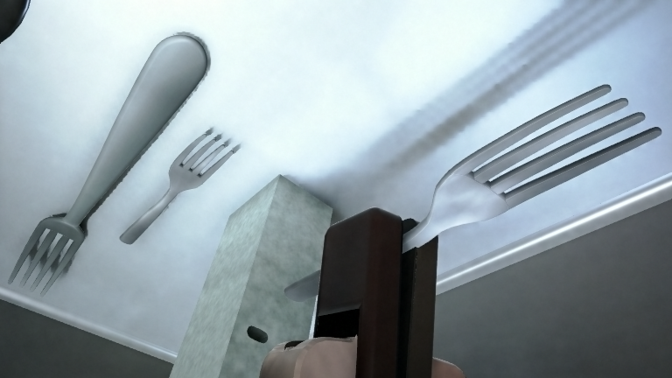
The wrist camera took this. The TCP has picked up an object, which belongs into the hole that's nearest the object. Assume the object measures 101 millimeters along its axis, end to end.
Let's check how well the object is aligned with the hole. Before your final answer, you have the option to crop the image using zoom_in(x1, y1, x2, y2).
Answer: zoom_in(210, 258, 330, 378)
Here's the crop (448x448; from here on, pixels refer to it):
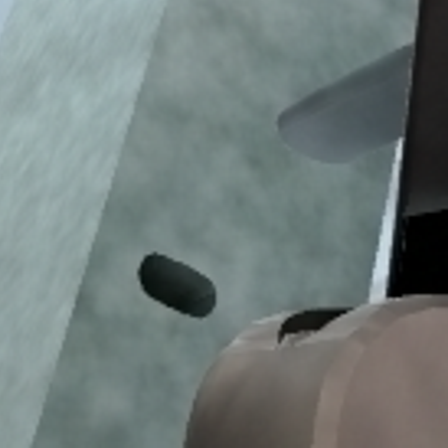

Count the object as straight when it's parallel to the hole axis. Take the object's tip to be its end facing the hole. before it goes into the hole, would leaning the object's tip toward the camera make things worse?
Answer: no

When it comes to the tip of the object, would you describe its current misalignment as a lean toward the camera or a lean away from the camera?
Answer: Away

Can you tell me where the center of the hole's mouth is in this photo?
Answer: (177, 286)

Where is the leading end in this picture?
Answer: (304, 142)

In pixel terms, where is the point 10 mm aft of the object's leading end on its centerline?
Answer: (367, 110)

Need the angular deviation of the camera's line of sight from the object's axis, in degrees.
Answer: 31°

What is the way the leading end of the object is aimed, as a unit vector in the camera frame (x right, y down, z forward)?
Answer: [-0.53, 0.40, 0.74]

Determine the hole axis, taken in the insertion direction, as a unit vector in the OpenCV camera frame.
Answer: [-0.64, 0.45, 0.62]

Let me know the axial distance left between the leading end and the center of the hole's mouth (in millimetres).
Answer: 22.4 mm

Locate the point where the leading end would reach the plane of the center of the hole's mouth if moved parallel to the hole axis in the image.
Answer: (151, 225)

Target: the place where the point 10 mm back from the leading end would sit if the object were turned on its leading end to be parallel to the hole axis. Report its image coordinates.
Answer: (382, 99)
